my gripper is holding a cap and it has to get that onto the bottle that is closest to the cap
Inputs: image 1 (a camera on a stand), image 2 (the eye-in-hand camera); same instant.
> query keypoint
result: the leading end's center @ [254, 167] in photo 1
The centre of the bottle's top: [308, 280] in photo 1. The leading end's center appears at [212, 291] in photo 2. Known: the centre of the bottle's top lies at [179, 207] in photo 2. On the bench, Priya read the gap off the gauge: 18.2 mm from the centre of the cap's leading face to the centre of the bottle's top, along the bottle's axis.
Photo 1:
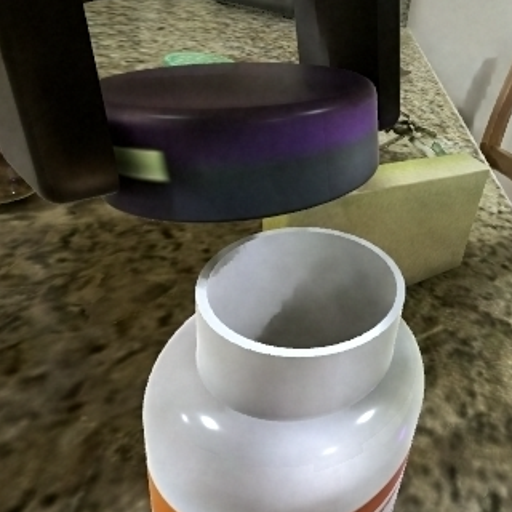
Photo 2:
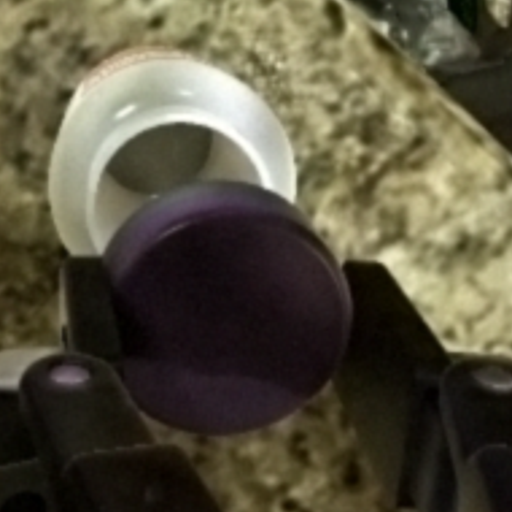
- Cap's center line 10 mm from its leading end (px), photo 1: [244, 105]
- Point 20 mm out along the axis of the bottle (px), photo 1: [319, 178]
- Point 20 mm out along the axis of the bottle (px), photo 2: [188, 231]
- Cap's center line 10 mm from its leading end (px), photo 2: [223, 319]
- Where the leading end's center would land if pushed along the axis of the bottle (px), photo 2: [202, 264]
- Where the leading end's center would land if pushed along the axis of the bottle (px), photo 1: [250, 259]
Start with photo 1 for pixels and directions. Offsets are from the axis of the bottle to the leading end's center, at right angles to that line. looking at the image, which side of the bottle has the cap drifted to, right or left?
left
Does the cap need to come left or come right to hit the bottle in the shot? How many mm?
Right, 9.7 mm
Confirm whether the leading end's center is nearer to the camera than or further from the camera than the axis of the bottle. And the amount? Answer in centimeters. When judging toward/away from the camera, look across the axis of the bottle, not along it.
Further, 0.59 cm
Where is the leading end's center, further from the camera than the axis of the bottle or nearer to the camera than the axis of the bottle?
Further
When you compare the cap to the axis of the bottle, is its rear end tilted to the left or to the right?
Left
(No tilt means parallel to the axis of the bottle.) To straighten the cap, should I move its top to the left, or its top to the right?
Top to the right
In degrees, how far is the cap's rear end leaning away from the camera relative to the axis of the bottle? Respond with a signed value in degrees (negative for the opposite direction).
6
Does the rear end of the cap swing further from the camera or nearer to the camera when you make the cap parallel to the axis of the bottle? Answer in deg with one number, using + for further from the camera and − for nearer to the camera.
-6
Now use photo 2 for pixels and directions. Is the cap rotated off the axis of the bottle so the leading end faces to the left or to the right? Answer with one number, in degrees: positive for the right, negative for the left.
-5
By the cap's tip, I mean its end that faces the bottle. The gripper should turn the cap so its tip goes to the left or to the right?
So the tip goes to the right.
